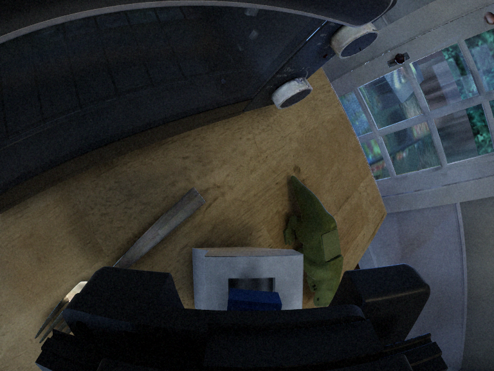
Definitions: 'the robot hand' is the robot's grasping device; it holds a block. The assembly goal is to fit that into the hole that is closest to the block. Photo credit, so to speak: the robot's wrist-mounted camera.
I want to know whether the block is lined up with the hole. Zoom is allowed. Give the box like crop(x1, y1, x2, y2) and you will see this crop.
crop(200, 260, 300, 360)
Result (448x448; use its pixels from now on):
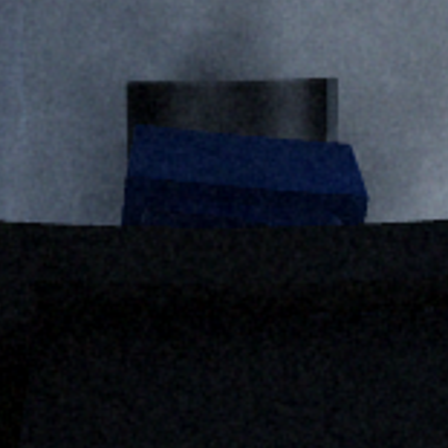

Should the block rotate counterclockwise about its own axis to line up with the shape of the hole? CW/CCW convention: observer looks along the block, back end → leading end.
yes

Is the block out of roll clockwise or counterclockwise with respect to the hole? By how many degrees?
clockwise, 7°

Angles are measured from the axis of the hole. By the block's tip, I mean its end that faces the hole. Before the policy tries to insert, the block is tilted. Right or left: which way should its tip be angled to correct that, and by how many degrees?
Left, 4 degrees

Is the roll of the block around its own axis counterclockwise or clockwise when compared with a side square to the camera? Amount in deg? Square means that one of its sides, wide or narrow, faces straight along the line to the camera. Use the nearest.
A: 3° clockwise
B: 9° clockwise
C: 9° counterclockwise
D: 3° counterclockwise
B

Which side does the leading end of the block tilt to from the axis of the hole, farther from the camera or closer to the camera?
closer

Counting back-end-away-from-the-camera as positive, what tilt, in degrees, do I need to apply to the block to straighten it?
-5 degrees

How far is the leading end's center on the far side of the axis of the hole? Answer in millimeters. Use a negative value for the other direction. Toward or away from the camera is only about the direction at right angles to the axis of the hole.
5.3

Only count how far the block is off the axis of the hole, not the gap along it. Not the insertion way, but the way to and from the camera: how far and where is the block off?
5.3 mm too far from the camera

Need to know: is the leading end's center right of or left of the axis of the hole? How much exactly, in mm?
left, 1.8 mm

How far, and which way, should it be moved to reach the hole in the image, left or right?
1.8 mm right

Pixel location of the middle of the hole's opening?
(232, 180)

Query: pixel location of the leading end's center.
(231, 229)

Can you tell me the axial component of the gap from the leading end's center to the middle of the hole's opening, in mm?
7.5 mm

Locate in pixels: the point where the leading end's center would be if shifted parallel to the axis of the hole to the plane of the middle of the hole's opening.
(228, 213)

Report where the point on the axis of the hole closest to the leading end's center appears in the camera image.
(236, 195)
